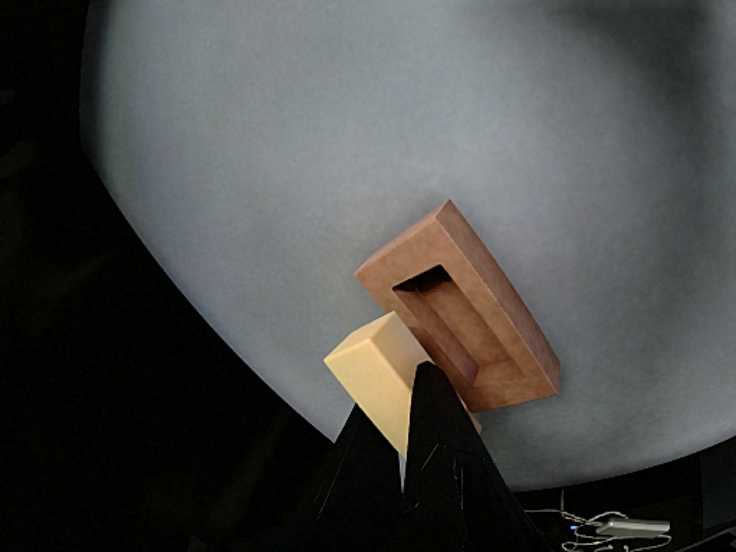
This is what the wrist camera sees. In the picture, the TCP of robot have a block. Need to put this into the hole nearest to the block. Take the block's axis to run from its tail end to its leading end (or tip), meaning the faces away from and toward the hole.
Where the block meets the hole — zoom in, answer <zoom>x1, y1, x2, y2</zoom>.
<zoom>280, 190, 620, 530</zoom>
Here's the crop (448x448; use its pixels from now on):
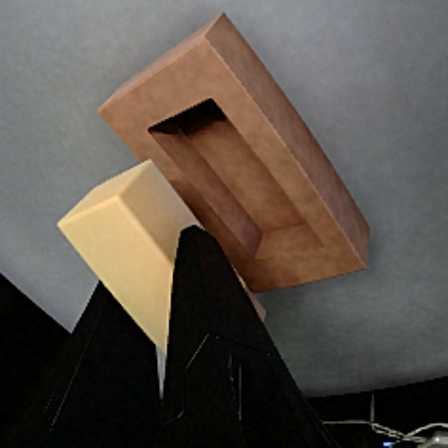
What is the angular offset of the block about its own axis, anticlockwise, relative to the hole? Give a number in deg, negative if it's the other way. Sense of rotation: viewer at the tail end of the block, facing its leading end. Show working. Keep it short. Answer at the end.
Across its leading end, its midline runs from (122, 170) to (236, 320)
Matched to the hole, that would run from (123, 169) to (234, 321)
So it's rolled about 1° anticlockwise
So: +1
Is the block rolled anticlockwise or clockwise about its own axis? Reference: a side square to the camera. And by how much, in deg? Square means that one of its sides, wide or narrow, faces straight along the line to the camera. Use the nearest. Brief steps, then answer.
Across its leading end, its midline runs from (122, 170) to (236, 320)
Square to the camera, that would run from (94, 204) to (273, 296)
So it's rolled about 32° clockwise
So: Clockwise, 32 deg
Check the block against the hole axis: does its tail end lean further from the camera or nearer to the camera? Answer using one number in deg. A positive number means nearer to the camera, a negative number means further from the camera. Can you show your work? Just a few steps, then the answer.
Leading end at (183, 251)
20 mm back along its center line: (158, 296)
If it were straight, that would be at (154, 306)
The difference has a component of 8.5 px nearer to the camera
At about 1.78 px/mm, that's 8.5 / 1.78 = 4.8 mm
Its tail end leans asin(4.8 / 20) = 14° that way, so its leading end points further from the camera
So: +14
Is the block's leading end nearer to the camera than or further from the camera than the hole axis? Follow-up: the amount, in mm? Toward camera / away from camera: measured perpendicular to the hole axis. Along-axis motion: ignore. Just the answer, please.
Further, 9.8 mm
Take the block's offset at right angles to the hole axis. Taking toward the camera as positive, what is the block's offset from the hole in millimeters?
-9.8 mm
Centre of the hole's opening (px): (239, 190)
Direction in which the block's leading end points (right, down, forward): [0.43, -0.31, 0.85]
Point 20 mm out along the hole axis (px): (220, 237)
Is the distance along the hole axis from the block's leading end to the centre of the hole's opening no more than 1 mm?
No
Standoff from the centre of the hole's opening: 22.4 mm
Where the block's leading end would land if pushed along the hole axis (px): (208, 201)
